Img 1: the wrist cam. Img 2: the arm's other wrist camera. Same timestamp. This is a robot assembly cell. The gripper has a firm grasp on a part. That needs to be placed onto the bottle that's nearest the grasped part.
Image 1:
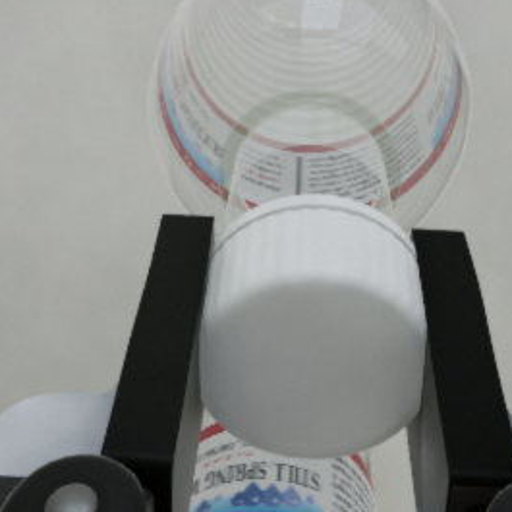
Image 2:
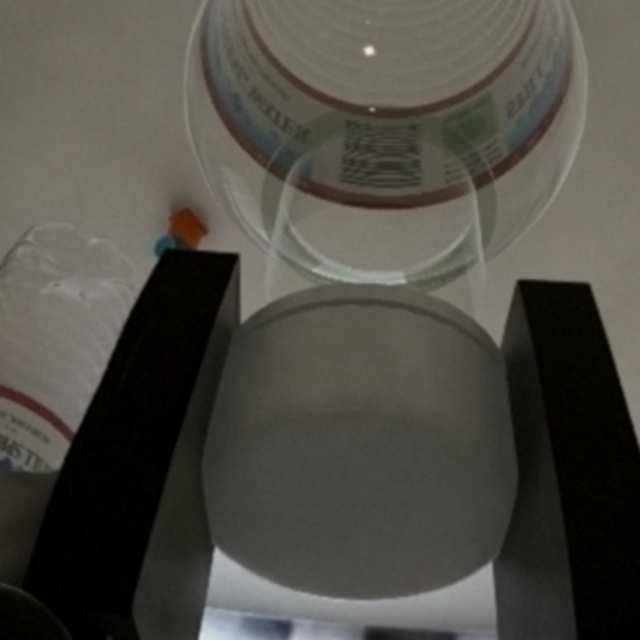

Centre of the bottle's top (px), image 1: (309, 178)
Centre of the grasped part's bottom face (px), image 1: (313, 287)
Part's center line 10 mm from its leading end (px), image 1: (313, 344)
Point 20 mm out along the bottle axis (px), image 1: (308, 245)
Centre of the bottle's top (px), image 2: (378, 214)
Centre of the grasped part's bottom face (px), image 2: (362, 399)
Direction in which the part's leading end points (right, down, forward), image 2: [0.05, -0.48, 0.88]
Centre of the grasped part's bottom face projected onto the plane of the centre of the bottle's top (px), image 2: (373, 213)
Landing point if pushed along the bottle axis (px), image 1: (313, 179)
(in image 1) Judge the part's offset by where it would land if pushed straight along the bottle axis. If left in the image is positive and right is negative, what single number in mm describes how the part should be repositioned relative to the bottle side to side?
+0.7 mm
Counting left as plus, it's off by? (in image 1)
-0.7 mm
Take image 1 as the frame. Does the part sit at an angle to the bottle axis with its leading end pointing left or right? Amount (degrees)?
0°
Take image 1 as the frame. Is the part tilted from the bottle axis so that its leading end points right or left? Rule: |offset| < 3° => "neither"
neither
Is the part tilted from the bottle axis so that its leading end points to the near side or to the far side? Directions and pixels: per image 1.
Near side
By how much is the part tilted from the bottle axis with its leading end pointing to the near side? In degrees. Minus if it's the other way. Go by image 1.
6
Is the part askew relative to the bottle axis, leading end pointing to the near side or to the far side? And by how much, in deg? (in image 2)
6° to the far side
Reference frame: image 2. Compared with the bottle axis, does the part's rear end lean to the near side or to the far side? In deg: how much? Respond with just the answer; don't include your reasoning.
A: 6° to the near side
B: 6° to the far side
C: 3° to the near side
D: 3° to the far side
A
